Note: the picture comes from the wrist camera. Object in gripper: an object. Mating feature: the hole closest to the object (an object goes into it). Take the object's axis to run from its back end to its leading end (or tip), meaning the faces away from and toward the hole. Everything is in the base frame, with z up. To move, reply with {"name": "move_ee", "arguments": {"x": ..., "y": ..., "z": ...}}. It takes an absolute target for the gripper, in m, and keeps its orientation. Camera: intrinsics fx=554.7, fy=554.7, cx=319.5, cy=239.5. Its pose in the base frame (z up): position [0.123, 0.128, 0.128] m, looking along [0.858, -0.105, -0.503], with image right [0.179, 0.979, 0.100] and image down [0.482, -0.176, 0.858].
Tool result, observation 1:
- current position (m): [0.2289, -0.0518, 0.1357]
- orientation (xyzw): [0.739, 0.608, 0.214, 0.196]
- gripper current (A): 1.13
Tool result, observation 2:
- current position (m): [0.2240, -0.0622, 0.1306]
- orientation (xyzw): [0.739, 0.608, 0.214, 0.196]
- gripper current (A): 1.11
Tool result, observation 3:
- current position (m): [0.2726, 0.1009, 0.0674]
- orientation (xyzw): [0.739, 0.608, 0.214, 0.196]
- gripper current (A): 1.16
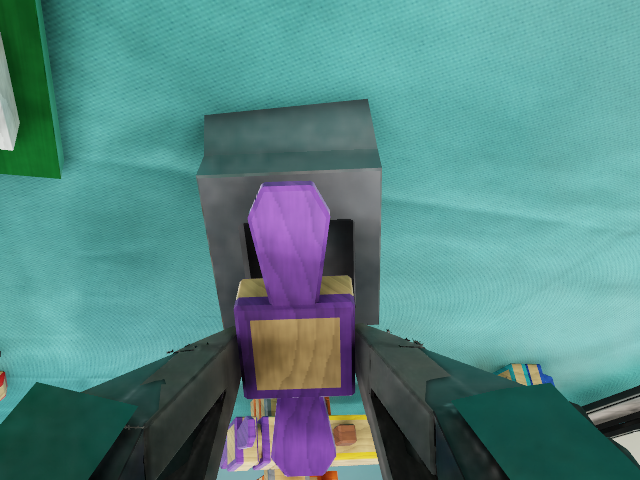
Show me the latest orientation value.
[0.739, 0.608, 0.214, 0.196]
